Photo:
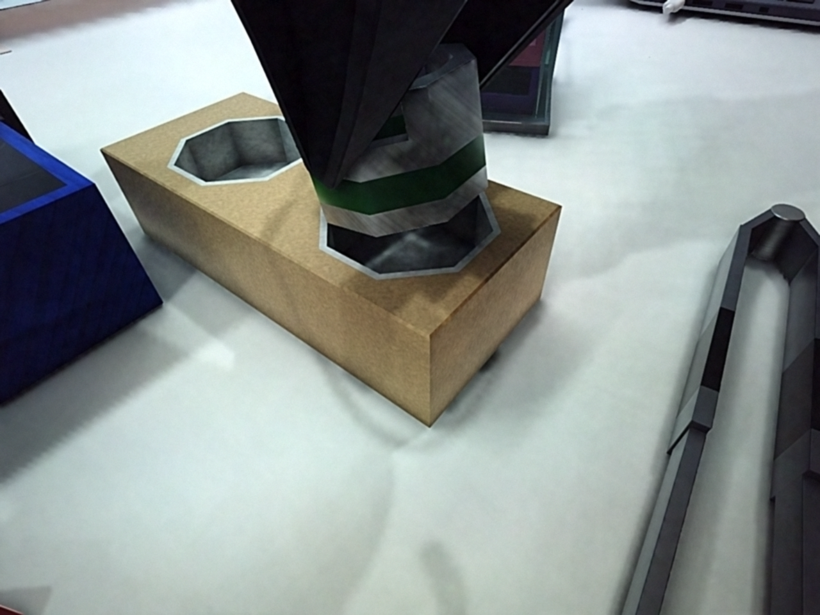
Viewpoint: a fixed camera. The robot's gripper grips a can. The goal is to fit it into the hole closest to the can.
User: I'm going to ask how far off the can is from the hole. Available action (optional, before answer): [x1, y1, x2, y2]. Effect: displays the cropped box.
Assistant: [240, 50, 570, 380]
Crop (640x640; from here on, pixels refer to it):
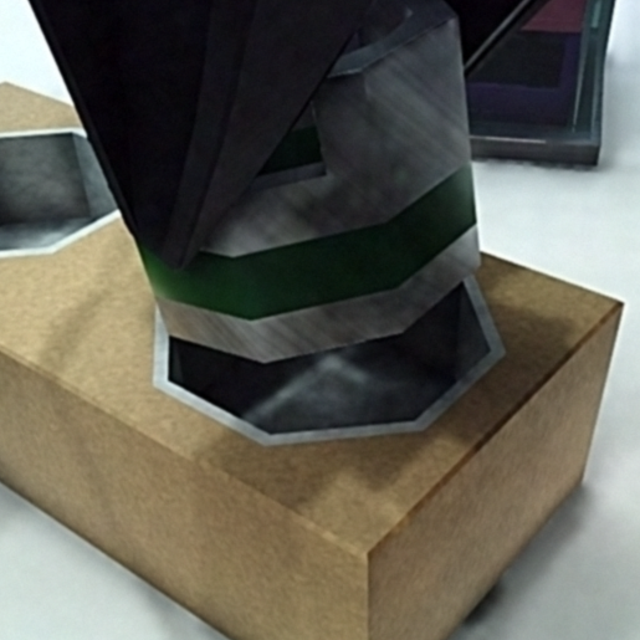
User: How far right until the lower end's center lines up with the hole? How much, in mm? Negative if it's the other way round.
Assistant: 1
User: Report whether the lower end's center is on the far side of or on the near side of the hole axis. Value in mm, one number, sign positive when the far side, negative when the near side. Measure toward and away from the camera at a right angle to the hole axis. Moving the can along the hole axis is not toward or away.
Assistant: 3
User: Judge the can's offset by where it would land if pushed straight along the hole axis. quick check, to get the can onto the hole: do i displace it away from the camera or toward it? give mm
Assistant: toward the camera, 3 mm
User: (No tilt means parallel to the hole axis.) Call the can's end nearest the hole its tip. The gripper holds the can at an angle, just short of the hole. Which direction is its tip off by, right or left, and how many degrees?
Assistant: Right, 9 degrees
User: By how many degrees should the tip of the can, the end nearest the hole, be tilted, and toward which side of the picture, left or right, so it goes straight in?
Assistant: 9° to the left
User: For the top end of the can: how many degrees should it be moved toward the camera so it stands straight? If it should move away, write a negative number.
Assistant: +6°
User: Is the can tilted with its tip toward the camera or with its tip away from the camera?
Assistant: It's tilted 6° with its tip toward the camera.
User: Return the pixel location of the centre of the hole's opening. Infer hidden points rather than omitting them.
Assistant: (323,326)
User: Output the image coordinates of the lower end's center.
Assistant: (317,273)
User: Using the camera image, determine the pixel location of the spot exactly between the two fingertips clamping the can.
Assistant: (296,185)
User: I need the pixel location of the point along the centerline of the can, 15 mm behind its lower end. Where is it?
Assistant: (294,165)
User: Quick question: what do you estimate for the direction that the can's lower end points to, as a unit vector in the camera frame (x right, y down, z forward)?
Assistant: [0.19, 0.75, 0.64]
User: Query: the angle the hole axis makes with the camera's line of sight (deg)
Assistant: 55 degrees
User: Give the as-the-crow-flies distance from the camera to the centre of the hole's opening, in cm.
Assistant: 13.0 cm
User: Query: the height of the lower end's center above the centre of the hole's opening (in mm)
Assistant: 7 mm
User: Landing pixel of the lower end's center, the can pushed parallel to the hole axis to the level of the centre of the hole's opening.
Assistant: (319,316)
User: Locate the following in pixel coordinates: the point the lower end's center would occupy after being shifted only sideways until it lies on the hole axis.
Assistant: (322,283)
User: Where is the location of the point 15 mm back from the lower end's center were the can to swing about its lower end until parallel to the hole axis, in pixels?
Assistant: (313,167)
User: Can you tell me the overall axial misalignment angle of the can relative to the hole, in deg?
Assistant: 11 degrees
